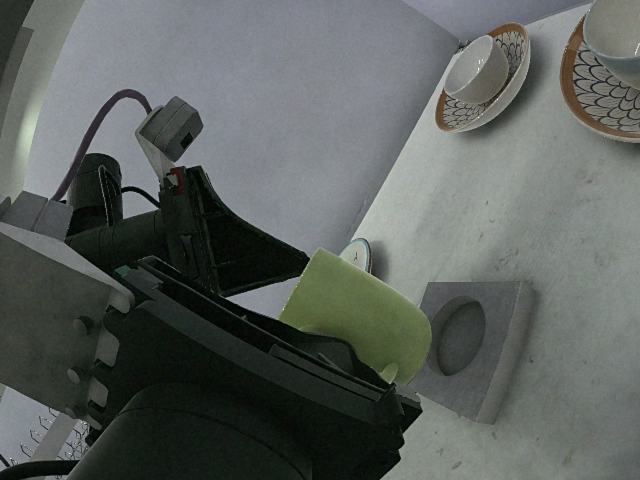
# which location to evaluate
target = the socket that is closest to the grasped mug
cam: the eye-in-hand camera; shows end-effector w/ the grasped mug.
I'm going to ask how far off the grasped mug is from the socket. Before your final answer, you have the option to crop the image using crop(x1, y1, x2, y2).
crop(200, 140, 540, 480)
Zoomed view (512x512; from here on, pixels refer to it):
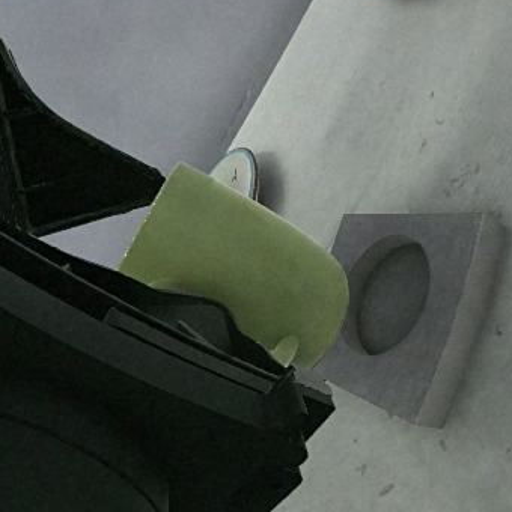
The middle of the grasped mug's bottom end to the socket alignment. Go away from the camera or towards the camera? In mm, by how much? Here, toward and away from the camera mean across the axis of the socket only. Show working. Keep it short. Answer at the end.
Leading end at [318, 327], socket at [380, 293]
Gap along the axis ≈ 42.1 mm
Pushed straight in, it lands at [374, 345]
Its miss has a component of 13.0 px towards the camera
Scale that way ≈ 1.15 px/mm
Offset = 13.0 / 1.15 = 11.3 mm
Answer: 11.3 mm away
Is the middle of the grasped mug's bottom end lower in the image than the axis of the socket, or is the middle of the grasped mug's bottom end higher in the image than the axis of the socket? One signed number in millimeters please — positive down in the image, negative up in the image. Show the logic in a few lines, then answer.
Leading end at [318, 327], socket at [380, 293]
Gap along the axis ≈ 42.1 mm
Pushed straight in, it lands at [374, 345]
Its miss has a component of 50.9 px down in the image
Scale that way ≈ 1.77 px/mm
Offset = 50.9 / 1.77 = 28.8 mm
Answer: 28.8
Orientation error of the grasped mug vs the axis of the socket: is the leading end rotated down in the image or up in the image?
down
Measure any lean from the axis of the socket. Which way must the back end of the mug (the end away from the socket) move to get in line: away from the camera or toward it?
Toward it
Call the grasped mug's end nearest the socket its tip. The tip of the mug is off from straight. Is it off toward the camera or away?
toward
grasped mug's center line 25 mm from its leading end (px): [276, 306]
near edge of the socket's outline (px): [424, 306]
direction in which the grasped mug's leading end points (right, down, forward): [0.88, 0.48, -0.05]
